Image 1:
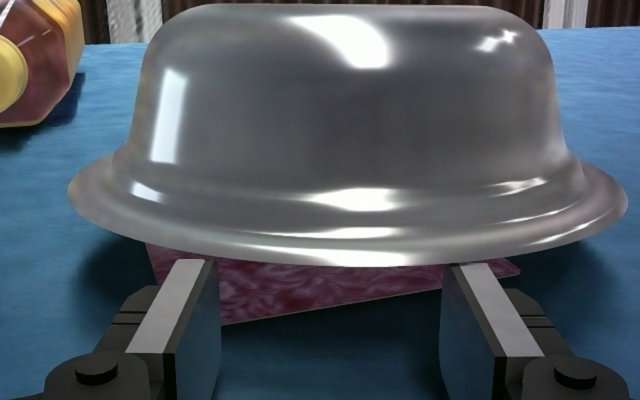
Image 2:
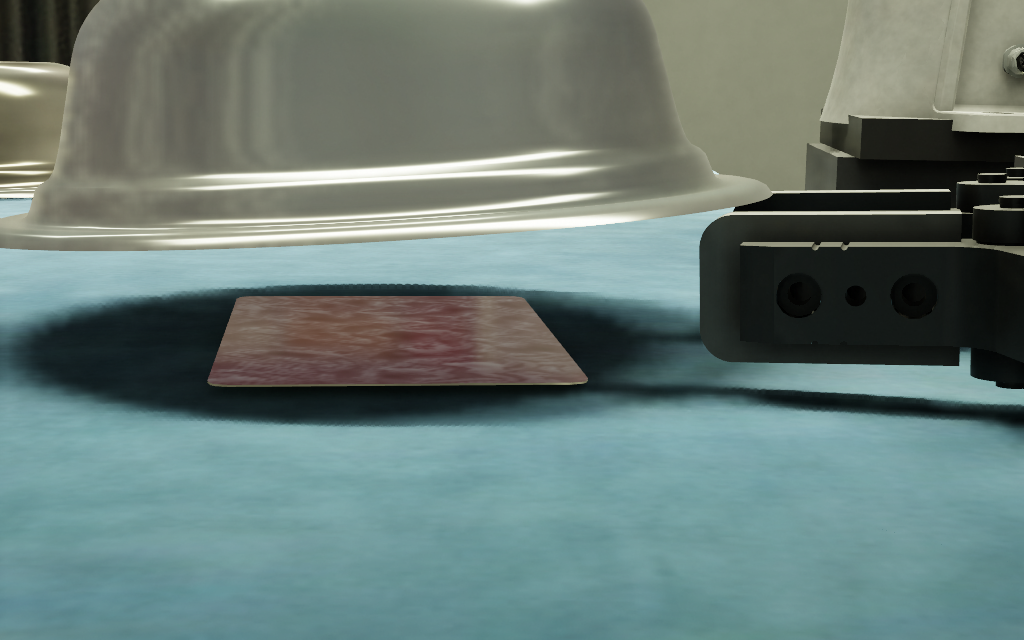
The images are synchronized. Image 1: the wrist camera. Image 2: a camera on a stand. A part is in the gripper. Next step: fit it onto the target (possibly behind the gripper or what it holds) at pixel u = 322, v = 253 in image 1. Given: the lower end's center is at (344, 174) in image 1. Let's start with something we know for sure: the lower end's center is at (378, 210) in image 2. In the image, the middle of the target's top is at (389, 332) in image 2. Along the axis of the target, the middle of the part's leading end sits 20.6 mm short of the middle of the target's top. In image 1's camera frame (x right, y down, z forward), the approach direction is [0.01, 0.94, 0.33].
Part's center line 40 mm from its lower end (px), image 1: (346, 15)
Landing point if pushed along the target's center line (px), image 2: (377, 326)
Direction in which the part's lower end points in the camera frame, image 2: [0.05, 0.99, 0.13]
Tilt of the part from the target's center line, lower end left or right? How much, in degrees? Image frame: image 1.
Left, 0.7°
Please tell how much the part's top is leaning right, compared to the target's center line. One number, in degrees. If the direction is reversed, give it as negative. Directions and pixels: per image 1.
+0.7
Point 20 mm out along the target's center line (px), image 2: (390, 217)
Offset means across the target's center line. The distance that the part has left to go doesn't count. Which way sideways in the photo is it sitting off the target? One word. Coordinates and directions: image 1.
right
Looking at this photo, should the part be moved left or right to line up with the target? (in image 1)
It should be moved left.
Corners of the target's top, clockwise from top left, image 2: (235, 295), (524, 295), (594, 382), (202, 385)
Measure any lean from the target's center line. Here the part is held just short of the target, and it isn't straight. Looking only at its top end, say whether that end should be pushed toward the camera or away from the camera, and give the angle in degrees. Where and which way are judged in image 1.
Toward the camera, 4.1°
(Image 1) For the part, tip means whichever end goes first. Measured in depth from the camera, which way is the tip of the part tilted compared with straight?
Toward the camera
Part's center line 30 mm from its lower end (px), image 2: (367, 36)
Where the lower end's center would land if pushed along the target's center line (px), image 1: (343, 247)
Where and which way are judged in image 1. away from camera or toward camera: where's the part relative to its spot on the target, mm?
away from camera, 4.1 mm
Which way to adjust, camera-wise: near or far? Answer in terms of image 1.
Near.
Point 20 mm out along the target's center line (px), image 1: (322, 181)
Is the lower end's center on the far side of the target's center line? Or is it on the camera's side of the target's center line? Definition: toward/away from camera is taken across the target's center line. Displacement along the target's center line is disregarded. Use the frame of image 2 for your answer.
Far side
